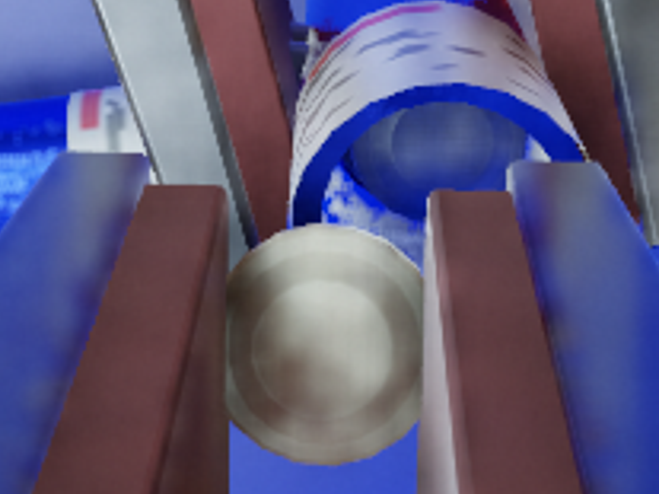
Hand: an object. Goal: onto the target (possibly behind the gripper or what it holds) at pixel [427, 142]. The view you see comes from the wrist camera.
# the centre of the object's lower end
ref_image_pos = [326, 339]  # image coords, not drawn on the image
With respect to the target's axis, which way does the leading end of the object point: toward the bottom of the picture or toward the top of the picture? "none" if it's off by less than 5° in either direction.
Down

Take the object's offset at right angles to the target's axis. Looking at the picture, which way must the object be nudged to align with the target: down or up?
Up
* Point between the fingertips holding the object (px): [323, 466]
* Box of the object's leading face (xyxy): [210, 222, 442, 454]
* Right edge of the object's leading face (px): [443, 340]
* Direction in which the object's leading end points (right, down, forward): [0.02, -0.11, 0.99]
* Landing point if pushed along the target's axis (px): [337, 183]
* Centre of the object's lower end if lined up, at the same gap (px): [442, 288]
